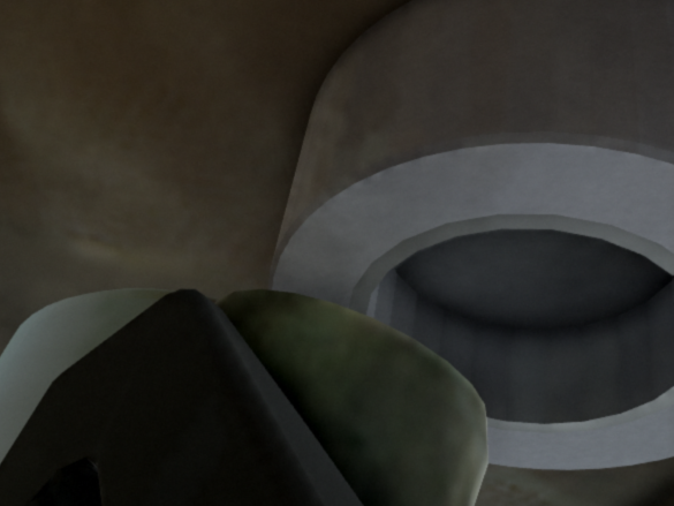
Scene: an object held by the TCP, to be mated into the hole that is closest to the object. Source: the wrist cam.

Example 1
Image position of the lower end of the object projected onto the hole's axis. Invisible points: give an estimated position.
(523, 409)
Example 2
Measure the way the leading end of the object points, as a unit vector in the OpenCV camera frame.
[0.41, -0.81, 0.41]
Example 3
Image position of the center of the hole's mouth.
(525, 337)
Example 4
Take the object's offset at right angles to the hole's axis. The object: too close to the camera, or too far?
Too close
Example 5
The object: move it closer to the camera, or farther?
Farther
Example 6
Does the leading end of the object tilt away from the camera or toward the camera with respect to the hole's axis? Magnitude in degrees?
11° toward
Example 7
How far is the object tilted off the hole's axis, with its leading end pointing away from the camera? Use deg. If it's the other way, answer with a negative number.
-11
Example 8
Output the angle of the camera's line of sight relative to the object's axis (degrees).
69
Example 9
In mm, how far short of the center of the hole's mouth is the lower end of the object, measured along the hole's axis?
6.7 mm
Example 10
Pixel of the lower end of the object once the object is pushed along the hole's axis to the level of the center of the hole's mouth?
(355, 302)
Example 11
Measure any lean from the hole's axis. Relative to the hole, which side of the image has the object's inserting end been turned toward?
Right
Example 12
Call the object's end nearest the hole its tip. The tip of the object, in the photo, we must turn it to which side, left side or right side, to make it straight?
left
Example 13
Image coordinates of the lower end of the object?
(343, 370)
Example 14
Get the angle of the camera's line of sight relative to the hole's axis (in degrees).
53
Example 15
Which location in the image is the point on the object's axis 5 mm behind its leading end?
(318, 429)
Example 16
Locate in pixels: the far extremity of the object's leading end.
(353, 426)
